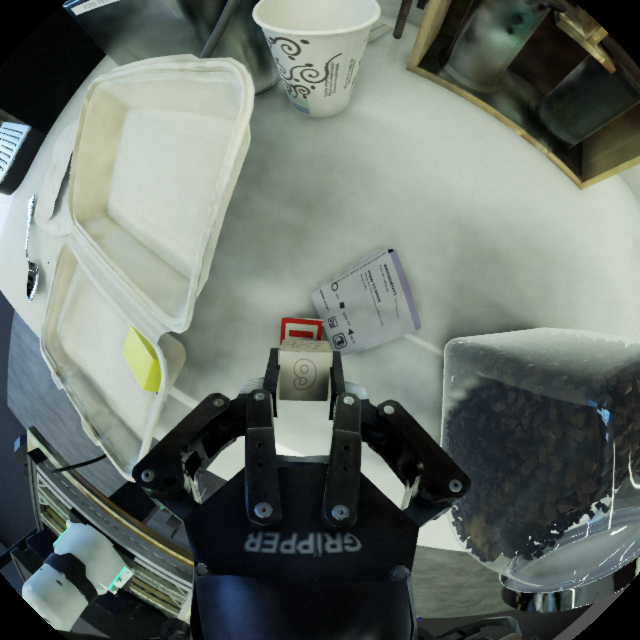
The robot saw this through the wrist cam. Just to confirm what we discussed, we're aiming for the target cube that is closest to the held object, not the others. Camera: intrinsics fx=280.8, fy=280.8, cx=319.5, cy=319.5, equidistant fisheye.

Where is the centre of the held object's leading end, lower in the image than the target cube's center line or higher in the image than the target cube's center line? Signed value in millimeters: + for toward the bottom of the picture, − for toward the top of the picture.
13.0
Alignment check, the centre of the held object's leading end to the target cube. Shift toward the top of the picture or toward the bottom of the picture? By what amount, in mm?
up, 13.0 mm
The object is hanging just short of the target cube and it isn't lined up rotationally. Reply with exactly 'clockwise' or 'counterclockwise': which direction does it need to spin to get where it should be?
clockwise
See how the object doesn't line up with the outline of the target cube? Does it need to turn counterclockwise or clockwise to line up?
clockwise
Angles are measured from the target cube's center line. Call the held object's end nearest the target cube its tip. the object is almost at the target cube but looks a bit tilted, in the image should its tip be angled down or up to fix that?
its tip should be angled down.
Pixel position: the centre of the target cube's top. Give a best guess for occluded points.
[300, 340]
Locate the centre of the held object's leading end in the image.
[305, 362]
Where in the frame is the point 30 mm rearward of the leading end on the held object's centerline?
[304, 377]
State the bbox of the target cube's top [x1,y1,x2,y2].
[278, 317, 323, 362]
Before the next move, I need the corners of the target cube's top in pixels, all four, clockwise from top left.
[281, 317], [323, 320], [319, 362], [278, 359]
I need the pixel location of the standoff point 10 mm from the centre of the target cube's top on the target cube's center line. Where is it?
[299, 341]
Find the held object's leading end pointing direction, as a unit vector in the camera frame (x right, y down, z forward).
[-0.05, -0.13, 0.99]
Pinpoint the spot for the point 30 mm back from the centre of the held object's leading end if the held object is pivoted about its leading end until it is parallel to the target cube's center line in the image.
[301, 372]
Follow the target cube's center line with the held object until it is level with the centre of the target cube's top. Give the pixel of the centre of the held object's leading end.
[306, 358]
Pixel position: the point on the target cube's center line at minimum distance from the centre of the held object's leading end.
[298, 342]
